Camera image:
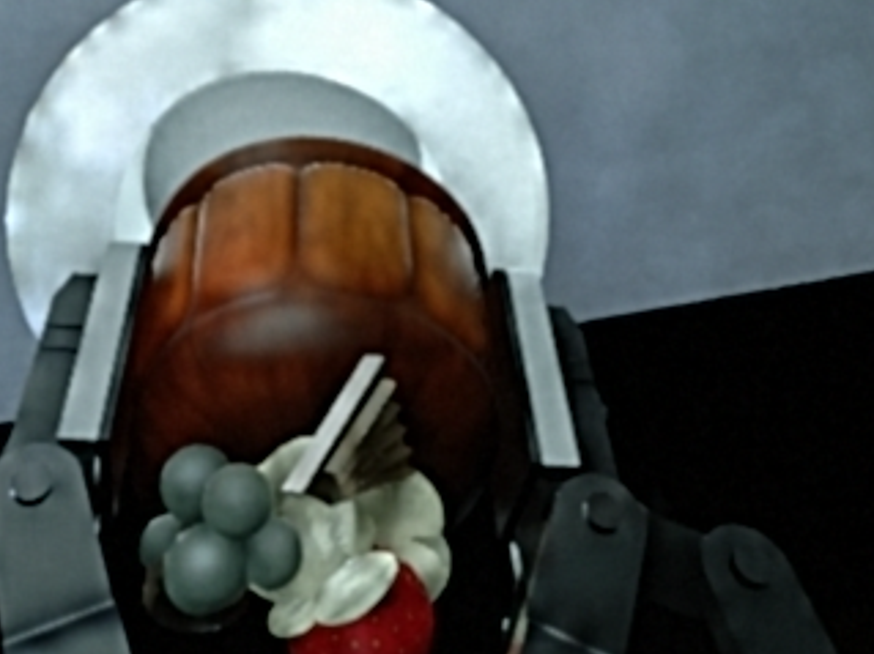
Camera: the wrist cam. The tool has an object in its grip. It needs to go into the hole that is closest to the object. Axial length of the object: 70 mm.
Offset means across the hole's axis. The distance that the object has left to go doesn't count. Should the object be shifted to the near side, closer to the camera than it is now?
Yes
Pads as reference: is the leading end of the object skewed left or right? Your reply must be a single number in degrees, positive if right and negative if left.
2
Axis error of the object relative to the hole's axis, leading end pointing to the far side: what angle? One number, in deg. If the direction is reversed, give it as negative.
-12
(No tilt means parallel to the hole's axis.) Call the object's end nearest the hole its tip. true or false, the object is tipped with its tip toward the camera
true
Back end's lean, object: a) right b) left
b
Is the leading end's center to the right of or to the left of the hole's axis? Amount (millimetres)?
Right, 6.0 mm
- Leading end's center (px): x=315, y=285
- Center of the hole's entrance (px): x=282, y=232
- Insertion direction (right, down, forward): [-0.07, -0.18, 0.98]
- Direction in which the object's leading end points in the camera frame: [-0.01, -0.38, 0.92]
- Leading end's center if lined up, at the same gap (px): x=282, y=256
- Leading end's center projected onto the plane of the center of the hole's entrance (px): x=313, y=259
